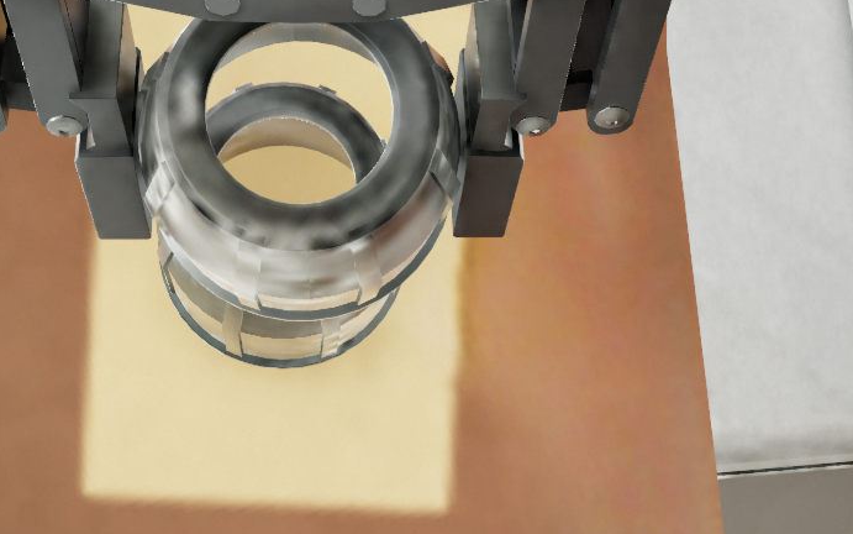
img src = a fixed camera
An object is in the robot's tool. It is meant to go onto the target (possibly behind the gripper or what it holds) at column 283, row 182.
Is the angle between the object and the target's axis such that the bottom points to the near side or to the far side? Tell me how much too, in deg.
Far side, 7°

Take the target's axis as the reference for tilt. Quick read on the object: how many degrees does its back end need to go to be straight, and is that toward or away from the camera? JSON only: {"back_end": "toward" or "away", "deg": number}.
{"back_end": "away", "deg": 7}
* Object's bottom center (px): (302, 169)
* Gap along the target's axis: 7.3 mm
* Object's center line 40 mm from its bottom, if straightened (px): (305, 81)
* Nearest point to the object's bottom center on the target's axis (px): (283, 170)
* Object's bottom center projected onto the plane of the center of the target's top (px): (301, 181)
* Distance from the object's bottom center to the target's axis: 2.8 mm
